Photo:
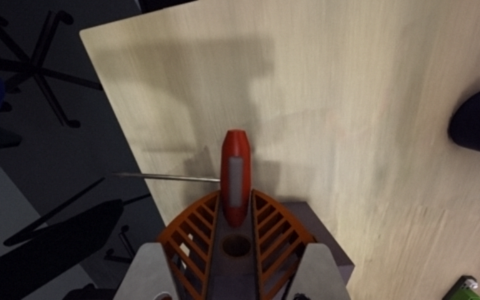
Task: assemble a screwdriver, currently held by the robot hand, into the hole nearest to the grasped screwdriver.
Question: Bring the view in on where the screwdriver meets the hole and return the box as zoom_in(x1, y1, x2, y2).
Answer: zoom_in(160, 120, 310, 270)
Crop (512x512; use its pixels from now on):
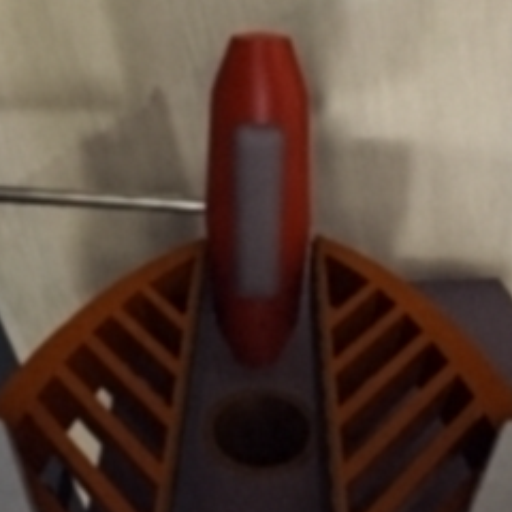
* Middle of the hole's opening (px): (261, 428)
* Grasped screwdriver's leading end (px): (256, 357)
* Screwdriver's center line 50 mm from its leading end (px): (258, 185)
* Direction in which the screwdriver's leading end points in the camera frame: [-0.02, 0.95, 0.32]
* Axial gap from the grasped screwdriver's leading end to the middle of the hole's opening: 14.0 mm
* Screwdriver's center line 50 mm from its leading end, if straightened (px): (262, 187)
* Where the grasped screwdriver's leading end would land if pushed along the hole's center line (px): (254, 397)

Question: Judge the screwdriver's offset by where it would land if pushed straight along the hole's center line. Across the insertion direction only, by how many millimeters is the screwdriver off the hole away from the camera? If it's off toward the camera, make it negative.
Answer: +8.6 mm
